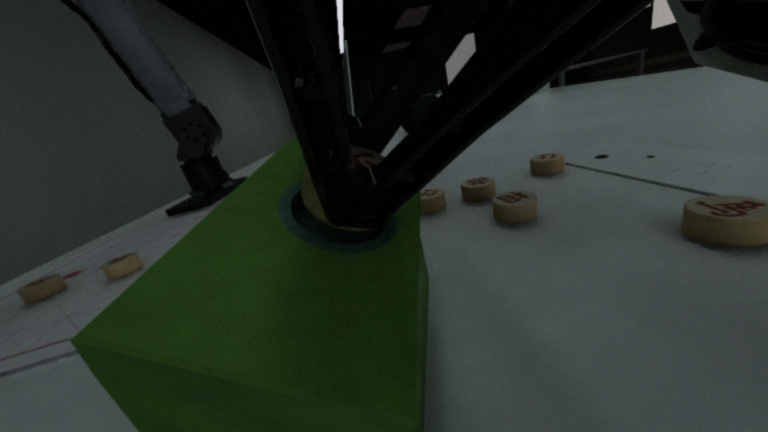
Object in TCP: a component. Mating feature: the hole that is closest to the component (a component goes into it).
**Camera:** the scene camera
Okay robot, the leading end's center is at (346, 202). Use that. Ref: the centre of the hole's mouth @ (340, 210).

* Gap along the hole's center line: 3 mm
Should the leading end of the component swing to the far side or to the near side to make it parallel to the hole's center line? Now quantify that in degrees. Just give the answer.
0°
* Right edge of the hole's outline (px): (387, 221)
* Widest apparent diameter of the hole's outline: 98 px
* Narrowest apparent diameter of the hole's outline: 57 px
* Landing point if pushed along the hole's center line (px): (344, 210)
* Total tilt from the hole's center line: 3°
